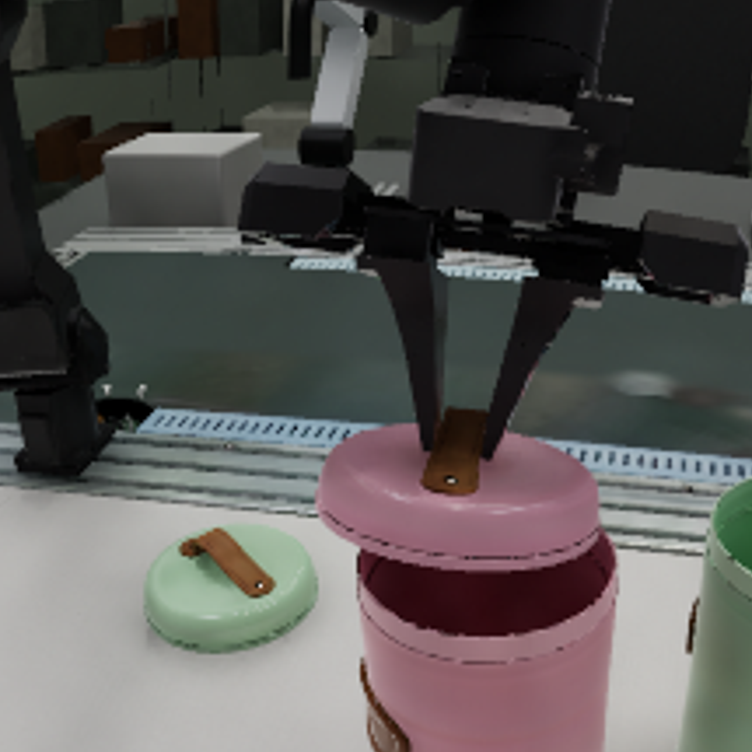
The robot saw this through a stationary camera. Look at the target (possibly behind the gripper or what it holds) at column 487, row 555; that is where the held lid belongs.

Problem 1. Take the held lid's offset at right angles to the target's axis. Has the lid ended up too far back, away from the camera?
Yes
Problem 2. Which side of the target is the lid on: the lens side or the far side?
the far side
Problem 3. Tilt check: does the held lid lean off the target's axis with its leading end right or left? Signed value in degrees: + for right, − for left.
-7
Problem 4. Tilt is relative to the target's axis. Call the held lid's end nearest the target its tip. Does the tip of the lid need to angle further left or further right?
Further right
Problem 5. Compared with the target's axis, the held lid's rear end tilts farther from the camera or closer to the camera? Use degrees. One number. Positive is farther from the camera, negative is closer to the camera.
12
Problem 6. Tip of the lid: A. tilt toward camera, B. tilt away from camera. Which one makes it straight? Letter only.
B
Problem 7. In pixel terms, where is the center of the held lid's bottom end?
(457, 512)
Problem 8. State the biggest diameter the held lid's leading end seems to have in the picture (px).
284 px
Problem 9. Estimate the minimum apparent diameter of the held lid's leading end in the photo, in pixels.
103 px
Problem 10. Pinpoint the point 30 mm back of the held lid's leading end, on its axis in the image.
(465, 439)
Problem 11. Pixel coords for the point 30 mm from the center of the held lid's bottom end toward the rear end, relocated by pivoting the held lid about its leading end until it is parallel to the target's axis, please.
(456, 445)
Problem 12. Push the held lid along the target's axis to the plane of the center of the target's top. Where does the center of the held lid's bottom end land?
(458, 543)
